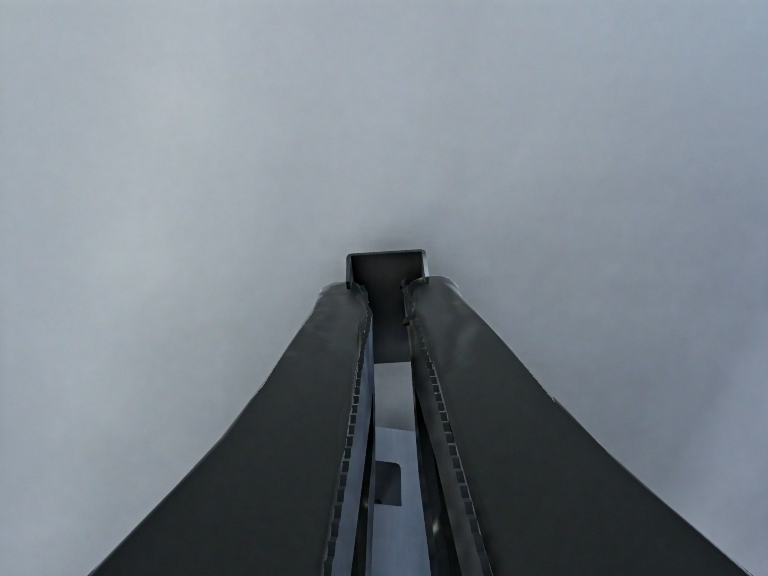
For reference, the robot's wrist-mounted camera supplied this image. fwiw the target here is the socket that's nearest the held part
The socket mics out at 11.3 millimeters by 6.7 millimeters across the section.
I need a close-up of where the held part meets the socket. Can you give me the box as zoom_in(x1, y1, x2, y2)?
zoom_in(230, 200, 560, 530)
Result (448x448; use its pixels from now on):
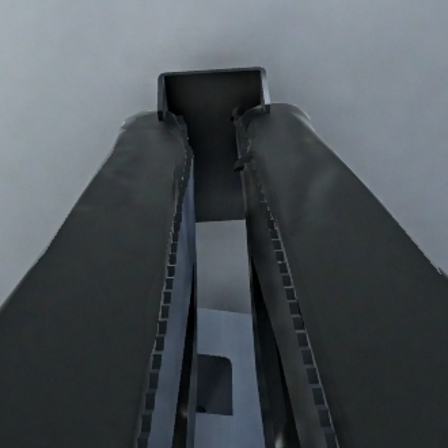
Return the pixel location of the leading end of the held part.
(222, 236)
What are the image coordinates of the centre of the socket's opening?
(181, 380)
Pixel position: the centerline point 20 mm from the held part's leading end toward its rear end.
(213, 96)
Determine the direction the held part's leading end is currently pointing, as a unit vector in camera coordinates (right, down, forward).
[0.05, 0.71, 0.70]
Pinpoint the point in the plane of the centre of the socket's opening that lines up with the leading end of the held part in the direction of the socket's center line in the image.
(193, 307)
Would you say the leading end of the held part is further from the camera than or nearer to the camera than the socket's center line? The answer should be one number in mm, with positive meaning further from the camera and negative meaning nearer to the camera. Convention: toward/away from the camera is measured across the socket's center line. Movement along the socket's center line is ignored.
+9.1
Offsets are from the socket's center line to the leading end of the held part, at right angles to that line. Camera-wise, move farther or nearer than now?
Nearer
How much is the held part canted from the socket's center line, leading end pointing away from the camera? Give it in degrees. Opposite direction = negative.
+6
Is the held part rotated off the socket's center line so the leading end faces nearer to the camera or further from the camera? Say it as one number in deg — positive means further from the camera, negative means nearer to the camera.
+6
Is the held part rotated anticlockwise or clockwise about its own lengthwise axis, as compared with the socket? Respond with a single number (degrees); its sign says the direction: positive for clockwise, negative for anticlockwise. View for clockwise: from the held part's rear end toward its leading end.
-2
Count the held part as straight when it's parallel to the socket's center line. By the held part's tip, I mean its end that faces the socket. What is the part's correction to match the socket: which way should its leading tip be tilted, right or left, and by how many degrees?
Left, 15 degrees
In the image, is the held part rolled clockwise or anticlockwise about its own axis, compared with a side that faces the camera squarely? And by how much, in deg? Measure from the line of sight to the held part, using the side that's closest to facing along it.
Clockwise, 1°
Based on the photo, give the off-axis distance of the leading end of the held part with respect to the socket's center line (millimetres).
9.3 mm
